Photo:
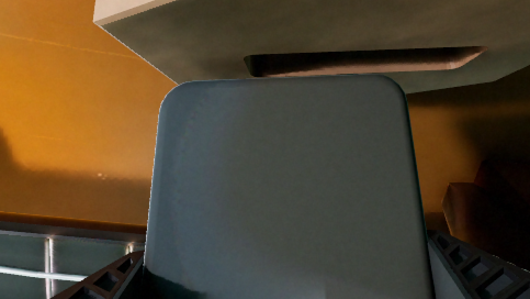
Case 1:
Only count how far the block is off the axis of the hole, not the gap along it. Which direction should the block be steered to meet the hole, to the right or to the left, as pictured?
It should be steered to the right.
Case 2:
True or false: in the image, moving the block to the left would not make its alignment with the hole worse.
False
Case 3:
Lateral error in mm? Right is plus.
-22.0 mm
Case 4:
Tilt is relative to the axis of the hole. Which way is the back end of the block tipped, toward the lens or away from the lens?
Toward the lens
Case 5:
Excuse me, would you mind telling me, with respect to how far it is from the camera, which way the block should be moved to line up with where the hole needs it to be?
Farther from the camera
